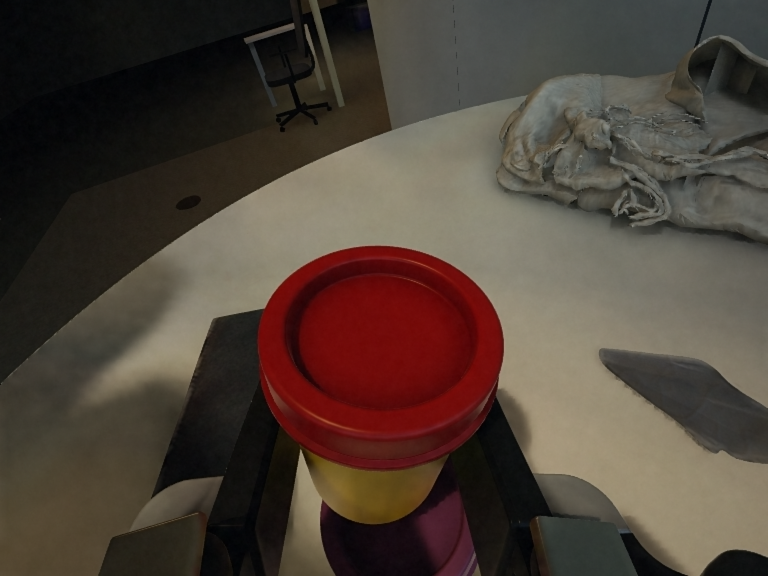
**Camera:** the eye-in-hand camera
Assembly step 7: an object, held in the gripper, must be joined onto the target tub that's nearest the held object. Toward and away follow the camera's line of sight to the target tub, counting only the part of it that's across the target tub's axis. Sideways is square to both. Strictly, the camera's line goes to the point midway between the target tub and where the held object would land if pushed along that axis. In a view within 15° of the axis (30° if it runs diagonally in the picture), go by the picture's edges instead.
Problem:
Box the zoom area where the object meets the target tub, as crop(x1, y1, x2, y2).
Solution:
crop(190, 146, 620, 576)
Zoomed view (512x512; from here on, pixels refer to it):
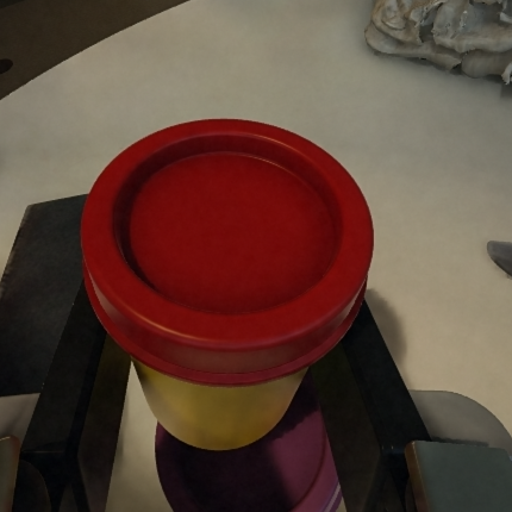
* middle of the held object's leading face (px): x=219, y=363
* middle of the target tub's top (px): x=246, y=426
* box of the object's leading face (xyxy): [141, 294, 295, 452]
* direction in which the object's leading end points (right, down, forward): [-0.04, 0.71, 0.70]
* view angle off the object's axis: 21.7 degrees
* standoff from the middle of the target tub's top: 16.0 mm
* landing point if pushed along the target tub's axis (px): x=232, y=389
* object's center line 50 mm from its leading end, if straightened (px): x=151, y=233

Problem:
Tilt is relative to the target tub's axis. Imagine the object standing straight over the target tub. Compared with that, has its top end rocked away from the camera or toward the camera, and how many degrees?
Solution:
Toward the camera, 7.8 degrees.

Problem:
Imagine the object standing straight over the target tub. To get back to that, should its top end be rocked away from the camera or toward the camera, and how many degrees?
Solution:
Away from the camera, 7.8 degrees.

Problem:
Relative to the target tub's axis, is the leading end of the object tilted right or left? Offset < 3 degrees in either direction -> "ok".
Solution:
left

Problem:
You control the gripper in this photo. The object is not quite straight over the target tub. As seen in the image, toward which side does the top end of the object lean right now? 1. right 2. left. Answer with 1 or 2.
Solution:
1

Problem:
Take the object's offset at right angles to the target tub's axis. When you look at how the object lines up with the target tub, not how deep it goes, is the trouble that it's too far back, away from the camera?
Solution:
Yes

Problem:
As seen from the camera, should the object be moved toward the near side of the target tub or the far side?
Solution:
near
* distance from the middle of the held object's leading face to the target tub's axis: 9.6 mm
